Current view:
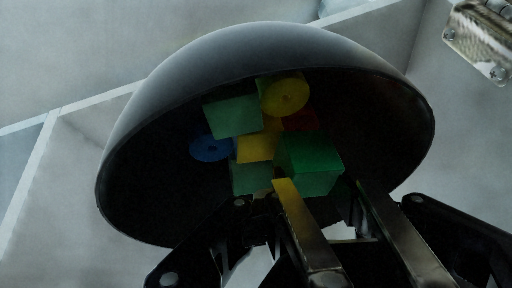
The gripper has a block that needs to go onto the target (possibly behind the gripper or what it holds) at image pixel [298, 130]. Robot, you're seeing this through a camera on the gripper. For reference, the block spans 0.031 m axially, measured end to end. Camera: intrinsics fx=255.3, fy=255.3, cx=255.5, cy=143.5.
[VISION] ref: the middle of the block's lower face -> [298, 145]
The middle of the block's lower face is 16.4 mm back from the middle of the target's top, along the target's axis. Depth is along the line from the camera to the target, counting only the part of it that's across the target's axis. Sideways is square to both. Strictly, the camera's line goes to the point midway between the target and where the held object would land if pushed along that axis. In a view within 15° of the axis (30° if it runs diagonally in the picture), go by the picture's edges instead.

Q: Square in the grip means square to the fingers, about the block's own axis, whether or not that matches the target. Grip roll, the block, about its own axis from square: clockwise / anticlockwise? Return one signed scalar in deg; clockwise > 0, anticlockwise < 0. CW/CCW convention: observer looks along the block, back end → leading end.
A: 9

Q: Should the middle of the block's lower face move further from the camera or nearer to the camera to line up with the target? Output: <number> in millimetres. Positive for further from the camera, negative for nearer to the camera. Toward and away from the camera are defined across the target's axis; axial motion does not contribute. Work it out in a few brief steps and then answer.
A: Leading end at [298, 145], target at [298, 130]
Gap along the axis ≈ 16.4 mm
Pushed straight on, it lands at [291, 127]
Its miss has a component of 5.2 px nearer to the camera
Scale that way ≈ 0.84 px/mm
Offset = 5.2 / 0.84 = 6.2 mm
=> 6.2

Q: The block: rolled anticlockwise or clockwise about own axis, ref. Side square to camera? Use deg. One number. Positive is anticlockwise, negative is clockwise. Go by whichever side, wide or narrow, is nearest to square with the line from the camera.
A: -27

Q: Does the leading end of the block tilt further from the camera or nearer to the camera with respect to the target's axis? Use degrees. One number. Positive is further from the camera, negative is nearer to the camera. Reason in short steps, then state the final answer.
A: Leading end at [298, 145]
30 mm back along its center line: [311, 183]
If it were straight, that would be at [312, 183]
The difference has a component of 0.4 px nearer to the camera
At about 0.72 px/mm, that's 0.4 / 0.72 = 0.6 mm
Its back end leans asin(0.6 / 30) = 1° that way, so its leading end points further from the camera
=> 1
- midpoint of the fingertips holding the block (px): [305, 177]
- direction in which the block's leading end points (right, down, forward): [-0.18, -0.77, 0.61]
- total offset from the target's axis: 7.4 mm
